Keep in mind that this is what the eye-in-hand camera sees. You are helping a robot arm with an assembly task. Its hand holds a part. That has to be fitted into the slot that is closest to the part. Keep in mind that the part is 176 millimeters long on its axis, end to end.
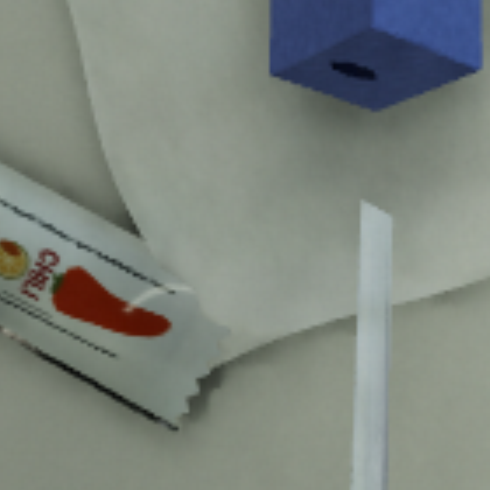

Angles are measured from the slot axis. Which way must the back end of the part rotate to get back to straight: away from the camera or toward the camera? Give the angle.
Away from the camera, 21°
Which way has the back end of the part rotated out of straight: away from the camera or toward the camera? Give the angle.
Toward the camera, 21°
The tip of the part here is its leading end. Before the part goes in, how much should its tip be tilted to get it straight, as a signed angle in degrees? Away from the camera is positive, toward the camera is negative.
-21°
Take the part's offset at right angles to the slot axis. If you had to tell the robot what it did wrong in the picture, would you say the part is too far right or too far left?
I'd say it's too far right.
